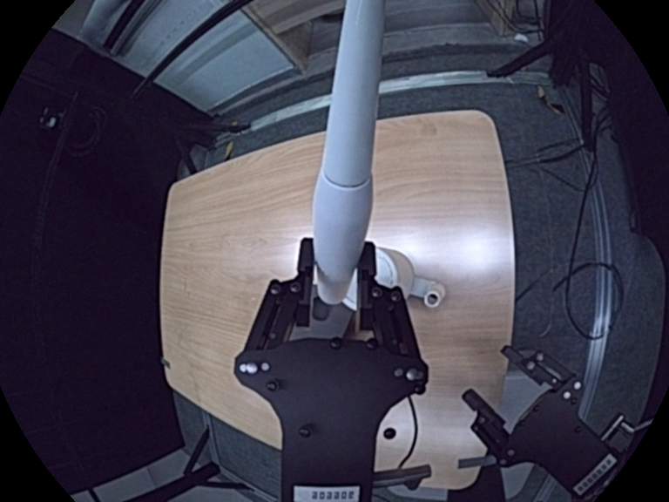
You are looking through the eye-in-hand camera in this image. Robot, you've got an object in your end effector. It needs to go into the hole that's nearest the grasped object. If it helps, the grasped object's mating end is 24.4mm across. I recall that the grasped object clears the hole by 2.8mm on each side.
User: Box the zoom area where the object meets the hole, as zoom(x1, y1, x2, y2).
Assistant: zoom(240, 210, 380, 350)
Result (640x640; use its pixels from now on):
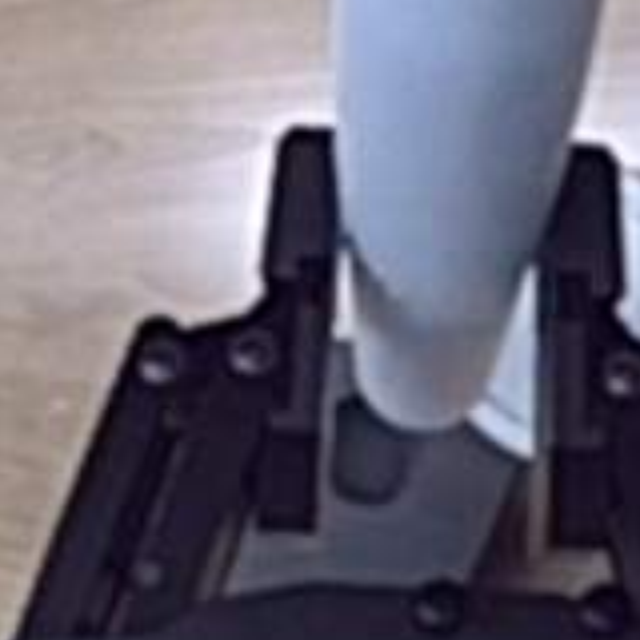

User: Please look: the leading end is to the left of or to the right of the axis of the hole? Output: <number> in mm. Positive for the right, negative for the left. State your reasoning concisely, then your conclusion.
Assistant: Leading end at (425, 365), hole at (367, 449)
Gap along the axis ≈ 97.2 mm
Pushed straight in, it lands at (343, 445)
Its miss has a component of 23.8 px to the left
Scale that way ≈ 3.79 px/mm
Offset = 23.8 / 3.79 = 6.3 mm
Answer: -6.3

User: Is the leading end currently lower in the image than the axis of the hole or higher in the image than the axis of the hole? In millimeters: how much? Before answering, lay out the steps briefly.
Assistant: Leading end at (425, 365), hole at (367, 449)
Gap along the axis ≈ 97.2 mm
Pushed straight in, it lands at (343, 445)
Its miss has a component of 2.2 px toward the top of the picture
Scale that way ≈ 3.74 px/mm
Offset = 2.2 / 3.74 = 0.6 mm
Answer: higher, 0.6 mm

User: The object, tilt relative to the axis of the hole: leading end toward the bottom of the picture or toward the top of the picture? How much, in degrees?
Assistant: down, 1°

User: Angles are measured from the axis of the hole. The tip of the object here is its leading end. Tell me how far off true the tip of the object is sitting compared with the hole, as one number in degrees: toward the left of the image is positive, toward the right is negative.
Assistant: -11°

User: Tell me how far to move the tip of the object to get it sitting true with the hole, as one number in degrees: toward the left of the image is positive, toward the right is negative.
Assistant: 11°

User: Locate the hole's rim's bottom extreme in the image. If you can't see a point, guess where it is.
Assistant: (366, 505)

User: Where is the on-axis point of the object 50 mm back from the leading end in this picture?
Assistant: (435, 276)

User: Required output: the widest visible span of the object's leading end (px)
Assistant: 134 px

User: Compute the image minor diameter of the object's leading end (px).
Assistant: 127 px

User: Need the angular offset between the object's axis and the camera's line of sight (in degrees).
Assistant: 14°

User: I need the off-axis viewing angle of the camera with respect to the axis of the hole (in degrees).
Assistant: 13°

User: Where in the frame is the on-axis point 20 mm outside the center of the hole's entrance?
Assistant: (381, 437)

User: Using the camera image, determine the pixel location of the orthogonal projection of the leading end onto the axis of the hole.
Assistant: (459, 370)
